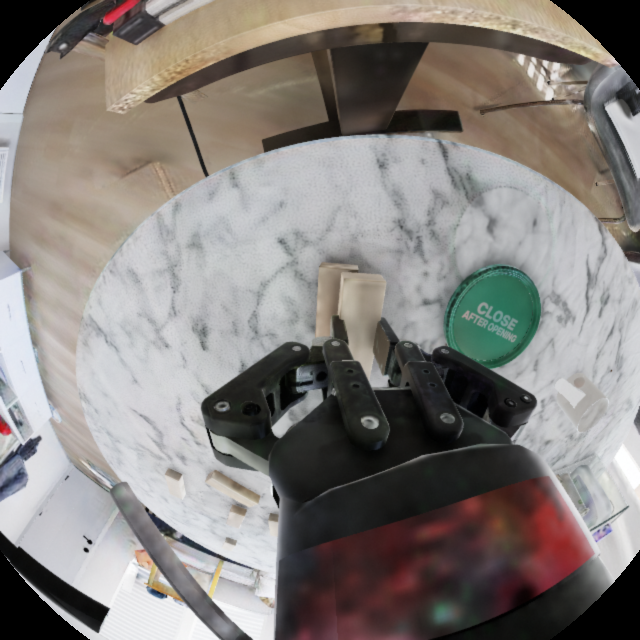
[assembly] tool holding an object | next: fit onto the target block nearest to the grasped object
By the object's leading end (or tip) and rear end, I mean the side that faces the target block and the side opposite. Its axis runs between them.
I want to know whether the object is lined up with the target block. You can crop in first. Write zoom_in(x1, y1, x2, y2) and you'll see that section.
zoom_in(220, 220, 430, 430)
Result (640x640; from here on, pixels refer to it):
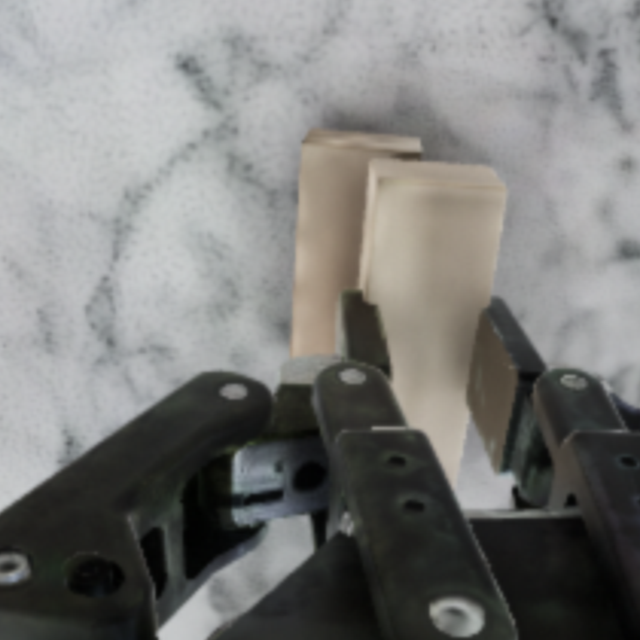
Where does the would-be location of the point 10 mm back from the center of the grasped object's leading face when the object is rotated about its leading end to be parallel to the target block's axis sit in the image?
[411, 348]
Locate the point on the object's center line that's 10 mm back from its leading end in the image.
[417, 350]
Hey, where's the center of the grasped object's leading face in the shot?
[410, 327]
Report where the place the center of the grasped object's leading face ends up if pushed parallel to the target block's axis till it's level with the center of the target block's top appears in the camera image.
[410, 322]
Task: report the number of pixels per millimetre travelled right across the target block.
4.5
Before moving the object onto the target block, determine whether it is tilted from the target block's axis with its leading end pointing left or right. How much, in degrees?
left, 7 degrees
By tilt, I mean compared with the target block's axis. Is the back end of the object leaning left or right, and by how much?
Right, 7°
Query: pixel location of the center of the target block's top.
[348, 313]
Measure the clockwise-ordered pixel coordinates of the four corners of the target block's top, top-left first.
[299, 140], [424, 151], [388, 460], [283, 450]
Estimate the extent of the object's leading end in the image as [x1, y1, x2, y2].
[340, 157, 491, 467]
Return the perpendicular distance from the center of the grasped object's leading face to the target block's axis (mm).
14.0 mm
